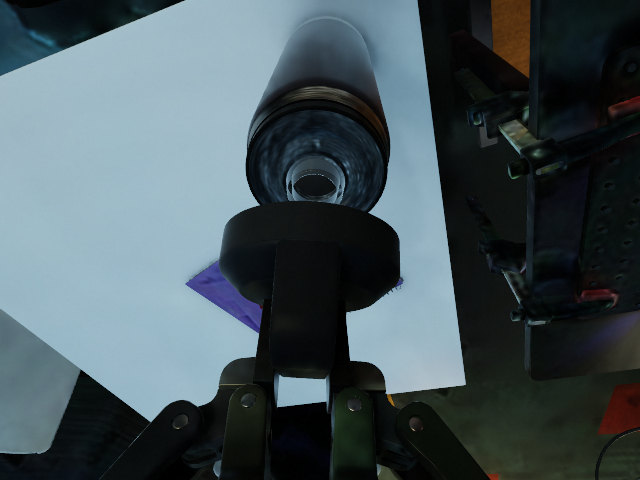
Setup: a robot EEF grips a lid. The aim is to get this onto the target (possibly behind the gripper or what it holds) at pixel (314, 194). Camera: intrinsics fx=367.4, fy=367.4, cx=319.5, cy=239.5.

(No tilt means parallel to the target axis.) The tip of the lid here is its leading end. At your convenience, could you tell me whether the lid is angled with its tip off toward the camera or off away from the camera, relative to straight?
Toward
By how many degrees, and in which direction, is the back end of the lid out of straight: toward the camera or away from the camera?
26°, away from the camera
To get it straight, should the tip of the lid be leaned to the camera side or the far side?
Lean it 26° to the far side.
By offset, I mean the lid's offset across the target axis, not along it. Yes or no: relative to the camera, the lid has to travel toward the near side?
Yes
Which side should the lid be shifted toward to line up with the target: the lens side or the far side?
the lens side
